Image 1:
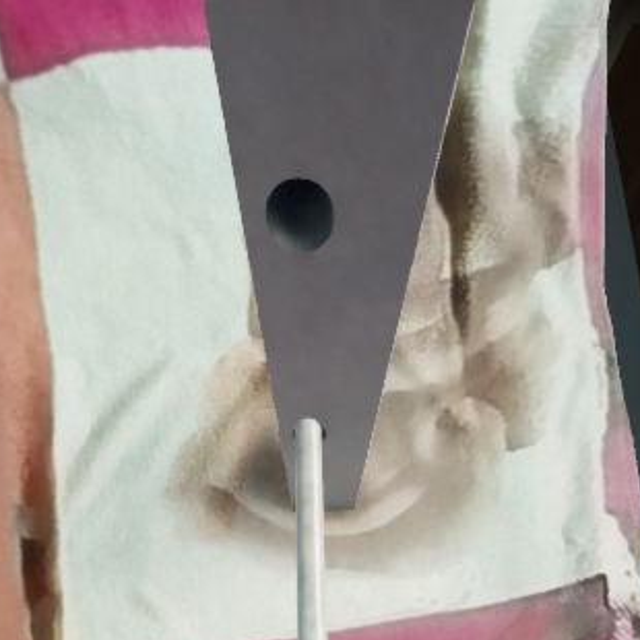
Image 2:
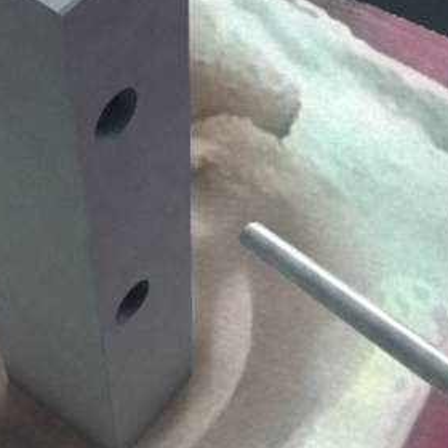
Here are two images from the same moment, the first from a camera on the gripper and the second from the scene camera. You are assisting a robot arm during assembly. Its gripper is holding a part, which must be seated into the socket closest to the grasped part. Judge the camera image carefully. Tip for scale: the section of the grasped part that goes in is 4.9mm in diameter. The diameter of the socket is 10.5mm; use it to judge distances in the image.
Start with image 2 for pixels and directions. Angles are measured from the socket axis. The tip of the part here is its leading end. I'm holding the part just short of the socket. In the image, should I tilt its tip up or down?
Down
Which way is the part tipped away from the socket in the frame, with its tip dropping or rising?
rising
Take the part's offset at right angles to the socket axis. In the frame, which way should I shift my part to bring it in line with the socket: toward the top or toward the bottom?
top
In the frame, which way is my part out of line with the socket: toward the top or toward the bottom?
bottom
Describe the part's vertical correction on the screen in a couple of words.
Move it up
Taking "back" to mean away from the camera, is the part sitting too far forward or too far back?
too far back
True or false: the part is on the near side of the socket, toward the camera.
False
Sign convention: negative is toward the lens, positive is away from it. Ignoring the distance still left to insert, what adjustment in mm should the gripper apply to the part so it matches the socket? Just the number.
-8.1
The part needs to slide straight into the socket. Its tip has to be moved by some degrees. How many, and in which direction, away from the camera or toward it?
4 degrees, away from the camera.
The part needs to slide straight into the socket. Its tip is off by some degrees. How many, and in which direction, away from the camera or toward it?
4 degrees, toward the camera.
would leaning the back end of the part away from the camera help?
no
